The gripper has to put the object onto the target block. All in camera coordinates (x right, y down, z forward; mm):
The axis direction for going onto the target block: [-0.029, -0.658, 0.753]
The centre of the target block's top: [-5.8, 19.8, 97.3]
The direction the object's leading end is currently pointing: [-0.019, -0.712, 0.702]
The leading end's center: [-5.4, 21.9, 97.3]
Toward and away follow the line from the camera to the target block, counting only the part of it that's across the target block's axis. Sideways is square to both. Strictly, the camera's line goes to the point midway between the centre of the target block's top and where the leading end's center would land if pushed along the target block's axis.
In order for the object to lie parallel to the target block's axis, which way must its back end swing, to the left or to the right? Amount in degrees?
0 deg
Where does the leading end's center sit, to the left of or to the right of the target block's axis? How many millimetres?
right, 0.4 mm
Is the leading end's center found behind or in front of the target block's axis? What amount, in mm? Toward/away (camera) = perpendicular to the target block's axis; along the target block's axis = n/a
behind, 1.5 mm
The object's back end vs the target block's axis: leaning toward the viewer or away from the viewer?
away
